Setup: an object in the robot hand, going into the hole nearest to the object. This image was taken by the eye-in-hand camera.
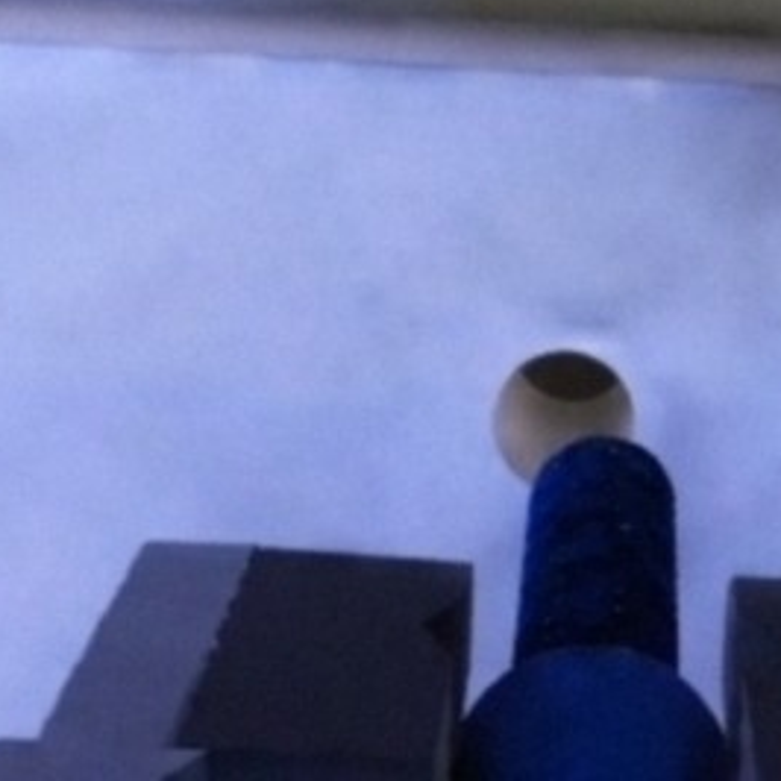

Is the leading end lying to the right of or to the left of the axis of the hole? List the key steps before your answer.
Leading end at [602, 498], hole at [564, 422]
Gap along the axis ≈ 15.3 mm
Pushed straight in, it lands at [608, 384]
Its miss has a component of 40.5 px right
Scale that way ≈ 15.56 px/mm
Offset = 40.5 / 15.56 = 2.6 mm
So: Right
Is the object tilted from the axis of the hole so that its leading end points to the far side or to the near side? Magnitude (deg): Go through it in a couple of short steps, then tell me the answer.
If it were straight, the object would be seen about 25° from end-on
It's seen about 33° from end-on
Its back end leans 33 - 25 = 8° to the far side, so its leading end points to the near side
So: 8° to the near side
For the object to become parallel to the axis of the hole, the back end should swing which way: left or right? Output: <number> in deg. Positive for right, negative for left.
-1
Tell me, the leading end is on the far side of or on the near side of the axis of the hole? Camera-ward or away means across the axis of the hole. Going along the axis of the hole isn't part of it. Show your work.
Leading end at [602, 498], hole at [564, 422]
Gap along the axis ≈ 15.3 mm
Pushed straight in, it lands at [608, 384]
Its miss has a component of 41.6 px to the near side
Scale that way ≈ 15.72 px/mm
Offset = 41.6 / 15.72 = 2.6 mm
So: Near side
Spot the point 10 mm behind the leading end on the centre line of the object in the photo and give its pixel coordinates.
[597, 619]
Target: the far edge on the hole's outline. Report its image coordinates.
[558, 492]
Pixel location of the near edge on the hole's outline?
[570, 351]
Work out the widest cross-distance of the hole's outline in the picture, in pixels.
140
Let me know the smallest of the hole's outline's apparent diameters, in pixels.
137
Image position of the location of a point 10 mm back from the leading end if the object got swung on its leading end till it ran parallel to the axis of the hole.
[597, 594]
